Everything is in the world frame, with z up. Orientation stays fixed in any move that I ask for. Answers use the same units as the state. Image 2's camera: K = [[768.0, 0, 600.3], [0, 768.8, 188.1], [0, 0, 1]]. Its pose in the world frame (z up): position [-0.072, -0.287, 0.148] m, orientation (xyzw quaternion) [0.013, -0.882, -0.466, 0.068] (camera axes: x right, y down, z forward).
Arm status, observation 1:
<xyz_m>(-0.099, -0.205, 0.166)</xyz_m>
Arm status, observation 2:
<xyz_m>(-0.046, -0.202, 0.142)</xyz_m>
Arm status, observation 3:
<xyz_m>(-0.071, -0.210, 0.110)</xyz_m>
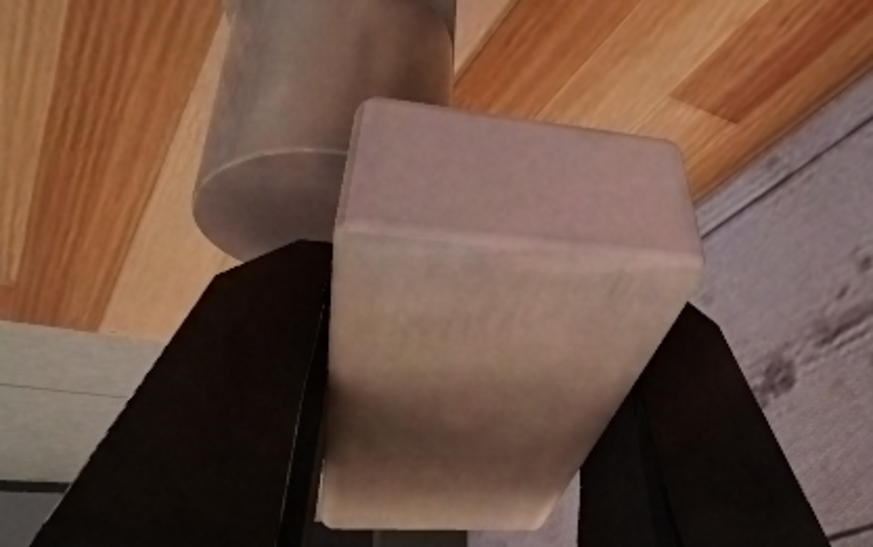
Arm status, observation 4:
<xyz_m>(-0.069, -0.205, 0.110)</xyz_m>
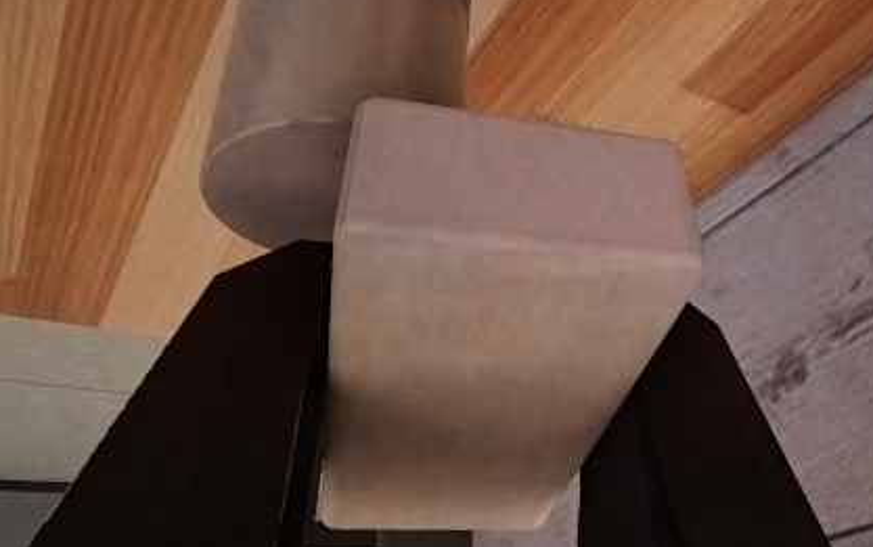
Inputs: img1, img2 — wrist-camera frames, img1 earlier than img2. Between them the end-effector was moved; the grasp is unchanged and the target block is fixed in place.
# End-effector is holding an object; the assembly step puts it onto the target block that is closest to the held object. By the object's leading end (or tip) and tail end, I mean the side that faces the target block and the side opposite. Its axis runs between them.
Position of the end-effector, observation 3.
(-0.071, -0.210, 0.110)

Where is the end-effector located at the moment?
(-0.069, -0.205, 0.110)
